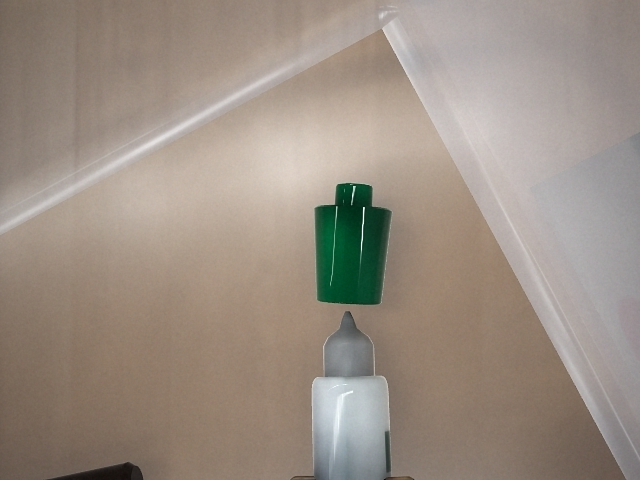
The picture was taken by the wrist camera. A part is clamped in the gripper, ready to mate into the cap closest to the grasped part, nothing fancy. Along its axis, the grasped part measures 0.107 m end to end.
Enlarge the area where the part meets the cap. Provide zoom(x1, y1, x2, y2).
zoom(240, 240, 480, 480)
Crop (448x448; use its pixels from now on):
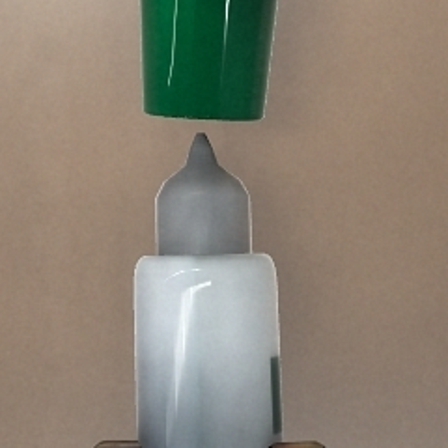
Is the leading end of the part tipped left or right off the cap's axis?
left
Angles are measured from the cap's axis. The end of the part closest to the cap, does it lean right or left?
It leans left.
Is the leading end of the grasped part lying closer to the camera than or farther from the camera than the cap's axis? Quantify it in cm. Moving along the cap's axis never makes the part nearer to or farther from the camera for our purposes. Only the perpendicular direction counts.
Unclear from this view: probably between 1.20 cm closer and 0.70 cm farther. I'd look again from closer, or from another side.
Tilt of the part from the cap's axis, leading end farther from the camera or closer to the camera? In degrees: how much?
9° farther
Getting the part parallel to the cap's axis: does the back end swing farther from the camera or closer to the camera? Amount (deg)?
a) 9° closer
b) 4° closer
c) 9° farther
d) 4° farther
c
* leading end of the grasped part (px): [200, 133]
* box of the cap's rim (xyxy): [148, 112, 258, 120]
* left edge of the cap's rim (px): [147, 113]
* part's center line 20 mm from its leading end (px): [205, 296]
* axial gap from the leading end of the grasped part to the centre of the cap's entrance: 0.23 cm
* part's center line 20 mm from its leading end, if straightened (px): [192, 292]
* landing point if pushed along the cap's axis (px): [201, 115]
